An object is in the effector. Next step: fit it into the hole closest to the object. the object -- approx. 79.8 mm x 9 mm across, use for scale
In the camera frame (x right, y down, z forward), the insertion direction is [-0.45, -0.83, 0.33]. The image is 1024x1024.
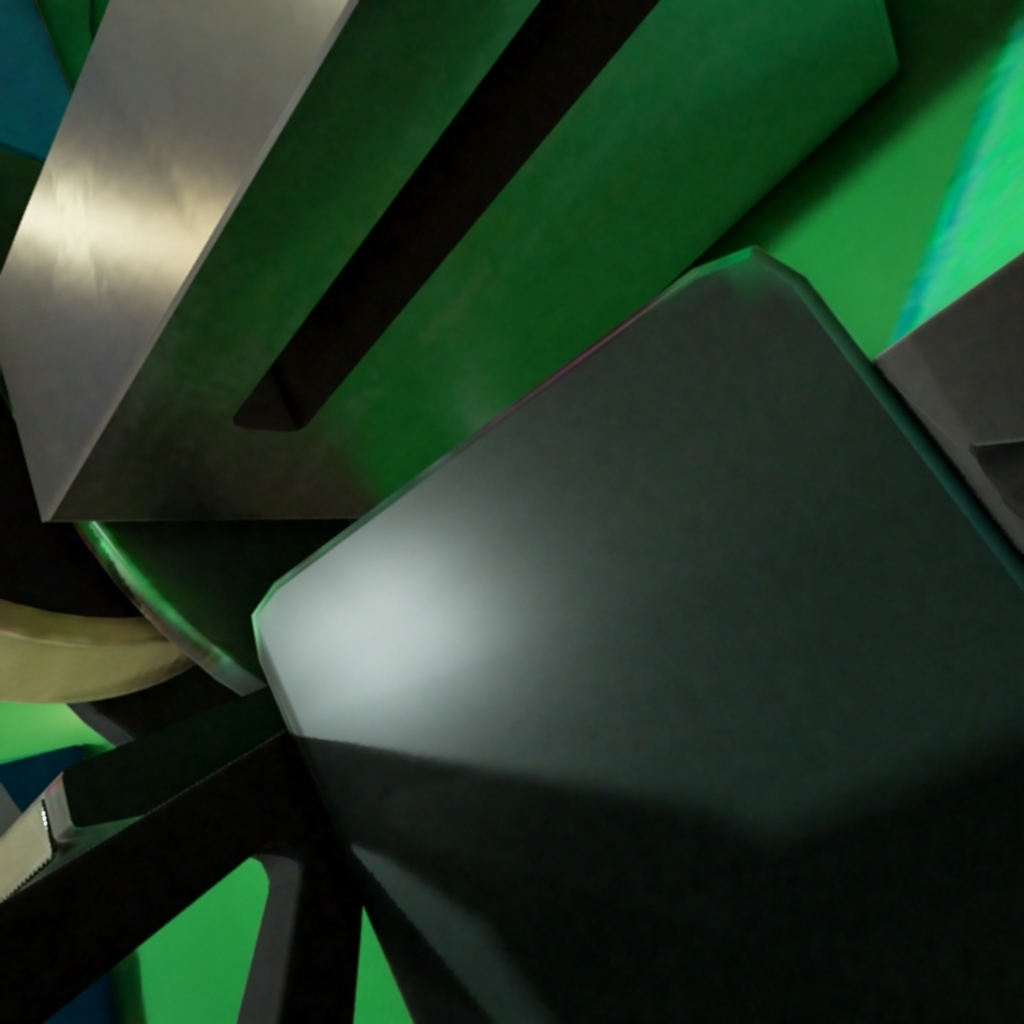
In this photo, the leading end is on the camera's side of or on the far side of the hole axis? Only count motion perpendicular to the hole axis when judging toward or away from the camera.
Far side
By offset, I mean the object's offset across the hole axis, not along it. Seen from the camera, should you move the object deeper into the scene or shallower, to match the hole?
Shallower
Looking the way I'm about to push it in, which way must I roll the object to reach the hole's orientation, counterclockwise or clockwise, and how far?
Counterclockwise, 12°.
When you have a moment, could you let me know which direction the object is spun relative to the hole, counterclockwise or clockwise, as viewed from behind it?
Clockwise
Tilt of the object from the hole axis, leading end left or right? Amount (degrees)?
Left, 1 degree
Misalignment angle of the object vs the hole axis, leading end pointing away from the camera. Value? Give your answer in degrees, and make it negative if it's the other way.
-5
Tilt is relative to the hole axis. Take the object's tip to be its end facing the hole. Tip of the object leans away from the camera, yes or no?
No
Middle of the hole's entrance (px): (420, 232)
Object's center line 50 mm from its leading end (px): (689, 842)
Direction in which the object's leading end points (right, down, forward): [-0.47, -0.85, 0.25]
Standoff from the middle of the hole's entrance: 29.0 mm
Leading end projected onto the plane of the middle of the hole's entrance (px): (377, 276)
